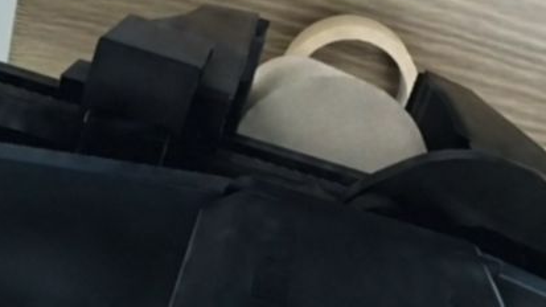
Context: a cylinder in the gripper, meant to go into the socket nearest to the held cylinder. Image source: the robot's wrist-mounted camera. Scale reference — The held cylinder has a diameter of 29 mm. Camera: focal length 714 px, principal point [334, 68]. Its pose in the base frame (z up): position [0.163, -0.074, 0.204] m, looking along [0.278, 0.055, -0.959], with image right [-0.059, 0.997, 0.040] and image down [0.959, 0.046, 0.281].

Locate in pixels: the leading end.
[293, 110]
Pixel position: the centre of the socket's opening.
[349, 95]
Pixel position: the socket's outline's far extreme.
[352, 148]
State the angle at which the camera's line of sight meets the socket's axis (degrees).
19
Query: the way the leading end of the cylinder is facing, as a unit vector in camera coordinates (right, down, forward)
[-0.11, -0.05, 0.99]
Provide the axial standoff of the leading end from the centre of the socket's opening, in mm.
17.2
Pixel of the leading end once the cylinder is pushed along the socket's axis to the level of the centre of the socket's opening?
[294, 90]
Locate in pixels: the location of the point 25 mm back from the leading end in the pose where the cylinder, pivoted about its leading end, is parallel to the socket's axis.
[291, 147]
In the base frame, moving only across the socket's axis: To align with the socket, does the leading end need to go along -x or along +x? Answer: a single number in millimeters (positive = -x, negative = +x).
-0.8
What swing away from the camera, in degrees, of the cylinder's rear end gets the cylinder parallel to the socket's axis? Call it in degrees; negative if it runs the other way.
13
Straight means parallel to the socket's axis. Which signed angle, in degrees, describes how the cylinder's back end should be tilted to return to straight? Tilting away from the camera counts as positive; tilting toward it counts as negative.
+13°
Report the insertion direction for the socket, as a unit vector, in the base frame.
[0.00, 0.00, -1.00]
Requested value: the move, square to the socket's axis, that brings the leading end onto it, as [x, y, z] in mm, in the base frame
[0.8, 15.8, 0.0]
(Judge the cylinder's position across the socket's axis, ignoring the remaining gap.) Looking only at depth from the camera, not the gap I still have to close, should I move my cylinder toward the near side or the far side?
Toward the far side.
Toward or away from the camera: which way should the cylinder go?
Away from the camera
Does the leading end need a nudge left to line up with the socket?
no
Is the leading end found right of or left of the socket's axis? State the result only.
left
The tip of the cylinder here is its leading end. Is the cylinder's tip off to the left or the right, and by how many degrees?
The left, 5°
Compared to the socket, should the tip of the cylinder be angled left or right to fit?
Right.
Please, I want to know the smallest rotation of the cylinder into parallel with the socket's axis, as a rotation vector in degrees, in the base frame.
[3, 14, 0]
